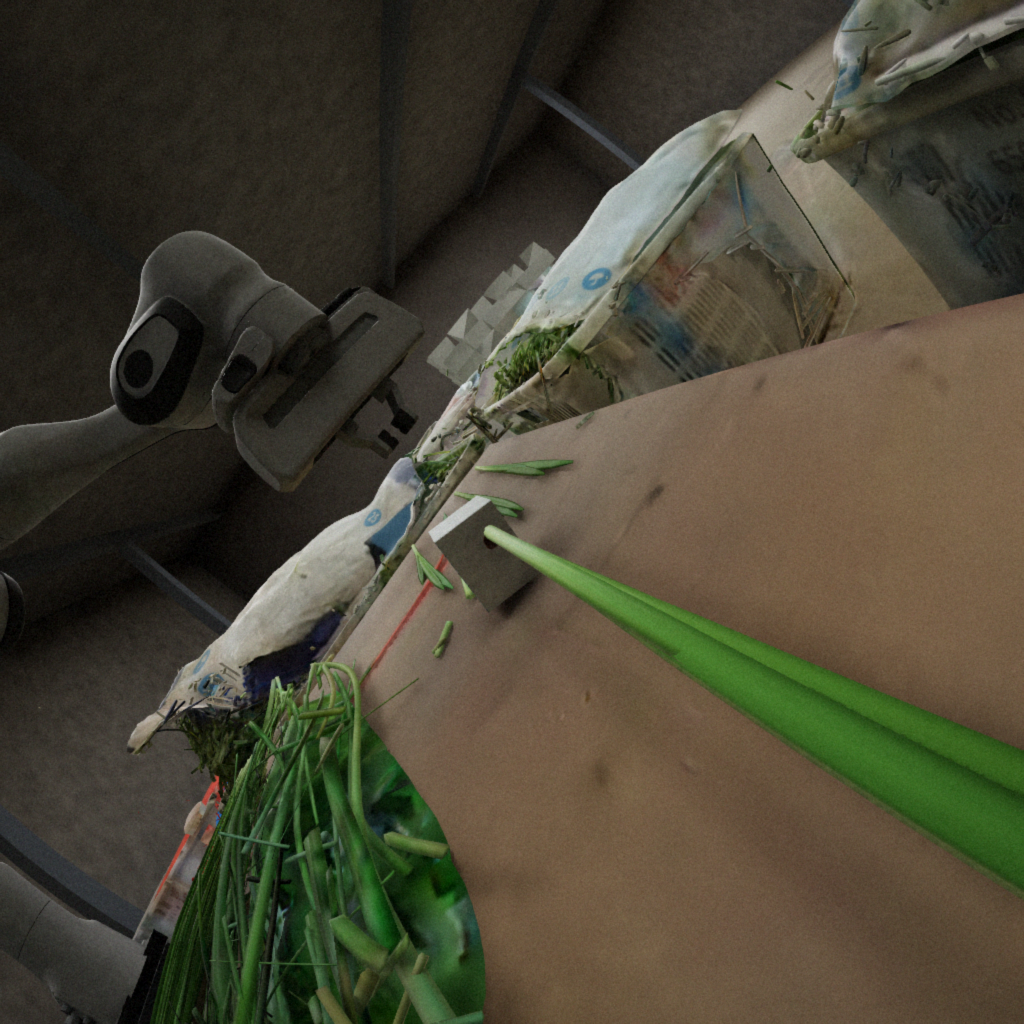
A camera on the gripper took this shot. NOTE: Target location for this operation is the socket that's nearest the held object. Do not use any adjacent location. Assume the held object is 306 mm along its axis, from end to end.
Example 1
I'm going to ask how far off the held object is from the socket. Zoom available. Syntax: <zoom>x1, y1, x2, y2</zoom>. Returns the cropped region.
<zoom>440, 490, 540, 590</zoom>
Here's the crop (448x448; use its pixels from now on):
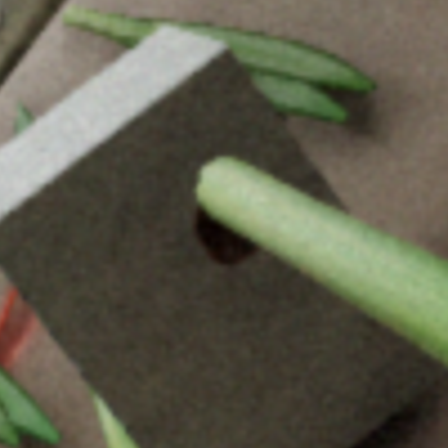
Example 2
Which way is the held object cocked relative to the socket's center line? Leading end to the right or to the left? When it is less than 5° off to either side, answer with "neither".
neither
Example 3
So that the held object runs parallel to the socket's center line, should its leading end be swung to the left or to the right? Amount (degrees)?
Right, 1.1°
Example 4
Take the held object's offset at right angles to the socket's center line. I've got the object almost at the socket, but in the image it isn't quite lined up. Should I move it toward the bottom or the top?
bottom
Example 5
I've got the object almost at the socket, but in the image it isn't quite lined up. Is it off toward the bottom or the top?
top
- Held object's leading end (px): x=220, y=185
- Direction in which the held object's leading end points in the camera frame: [-0.24, -0.08, 0.97]
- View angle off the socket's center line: 13.0°
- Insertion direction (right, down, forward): [-0.22, -0.08, 0.97]
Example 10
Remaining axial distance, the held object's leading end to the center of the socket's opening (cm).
Hard to tell when looking along the axis: roughly 0.00 to 1.70 cm. A look from the side would settle it.
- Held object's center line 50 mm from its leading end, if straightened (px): x=385, y=288
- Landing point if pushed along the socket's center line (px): x=190, y=167
